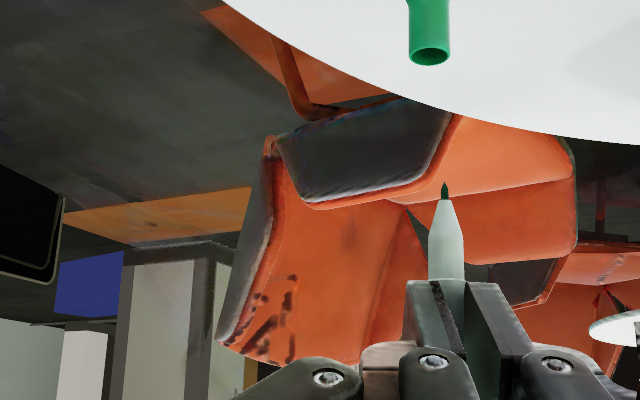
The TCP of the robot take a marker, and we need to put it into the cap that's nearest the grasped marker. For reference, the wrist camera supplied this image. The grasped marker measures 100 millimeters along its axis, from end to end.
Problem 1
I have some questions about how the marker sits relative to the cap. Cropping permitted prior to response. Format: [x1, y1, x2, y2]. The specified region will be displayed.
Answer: [280, 0, 620, 340]
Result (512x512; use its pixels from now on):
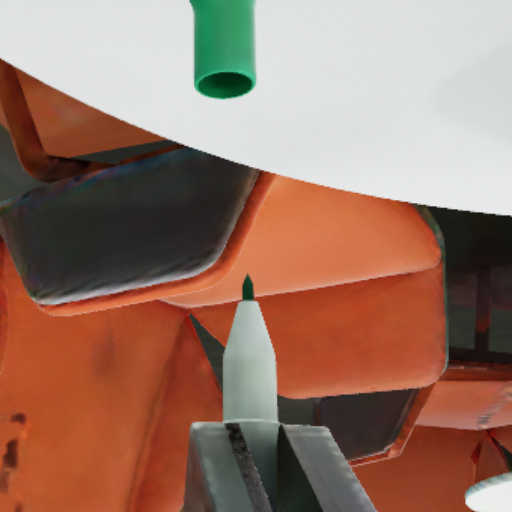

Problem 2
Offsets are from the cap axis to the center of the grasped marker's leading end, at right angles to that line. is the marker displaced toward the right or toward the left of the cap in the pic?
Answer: toward the right

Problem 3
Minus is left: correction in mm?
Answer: -3 mm

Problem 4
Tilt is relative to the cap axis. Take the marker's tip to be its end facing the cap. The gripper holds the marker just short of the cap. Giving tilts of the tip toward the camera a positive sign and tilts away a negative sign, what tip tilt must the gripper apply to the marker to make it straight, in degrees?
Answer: -3°

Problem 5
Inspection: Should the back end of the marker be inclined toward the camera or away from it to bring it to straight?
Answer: The back end should be inclined 3° toward the camera.

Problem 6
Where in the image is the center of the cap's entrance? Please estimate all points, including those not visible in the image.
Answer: (225, 85)

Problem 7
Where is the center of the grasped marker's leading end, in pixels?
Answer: (247, 272)

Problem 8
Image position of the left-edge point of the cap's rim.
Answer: (197, 86)

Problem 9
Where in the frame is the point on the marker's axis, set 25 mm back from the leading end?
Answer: (250, 425)

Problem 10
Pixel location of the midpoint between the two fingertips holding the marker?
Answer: (252, 483)

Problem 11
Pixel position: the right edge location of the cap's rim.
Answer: (252, 84)

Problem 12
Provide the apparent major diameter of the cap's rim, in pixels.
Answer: 55 px

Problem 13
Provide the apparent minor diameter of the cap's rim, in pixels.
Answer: 26 px

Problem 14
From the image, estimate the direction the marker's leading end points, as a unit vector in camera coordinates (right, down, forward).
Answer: [0.02, -0.97, 0.24]

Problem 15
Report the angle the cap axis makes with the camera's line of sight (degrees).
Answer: 62°

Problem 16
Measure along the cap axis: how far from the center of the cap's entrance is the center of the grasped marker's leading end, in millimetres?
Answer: 34 mm

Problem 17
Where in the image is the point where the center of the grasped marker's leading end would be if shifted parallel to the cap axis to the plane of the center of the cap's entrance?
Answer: (244, 85)
